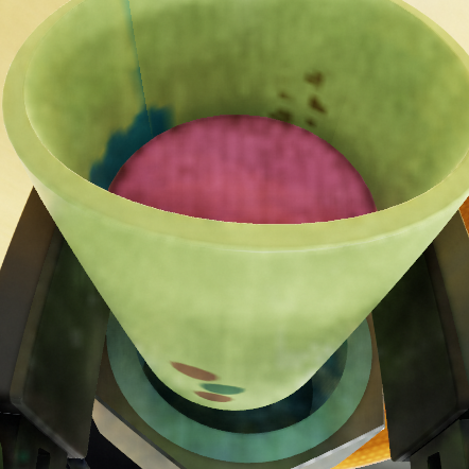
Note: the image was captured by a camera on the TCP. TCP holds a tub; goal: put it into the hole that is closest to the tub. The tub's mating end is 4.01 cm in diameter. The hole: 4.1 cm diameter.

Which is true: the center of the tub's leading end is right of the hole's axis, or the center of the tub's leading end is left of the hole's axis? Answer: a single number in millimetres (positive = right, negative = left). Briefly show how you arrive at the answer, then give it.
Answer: Leading end at [233, 316], hole at [243, 328]
Gap along the axis ≈ 2.7 mm
Pushed straight in, it lands at [232, 323]
Its miss has a component of 12.6 px left
Scale that way ≈ 5.3 px/mm
Offset = 12.6 / 5.3 = 2.4 mm
Answer: -2.4
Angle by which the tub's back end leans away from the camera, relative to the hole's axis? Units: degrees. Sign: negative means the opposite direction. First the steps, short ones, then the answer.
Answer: Leading end at [233, 316]
50 mm back along its center line: [251, 89]
If it were straight, that would be at [294, 66]
The difference has a component of 28.5 px closer to the camera
At about 4.52 px/mm, that's 28.5 / 4.52 = 6.3 mm
Its back end leans asin(6.3 / 50) = 7° that way, so its leading end points farther from the camera
Answer: -7
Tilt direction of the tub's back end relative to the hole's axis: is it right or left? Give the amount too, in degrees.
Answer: 4° left
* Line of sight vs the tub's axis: 26°
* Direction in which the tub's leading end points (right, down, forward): [-0.07, 0.48, 0.87]
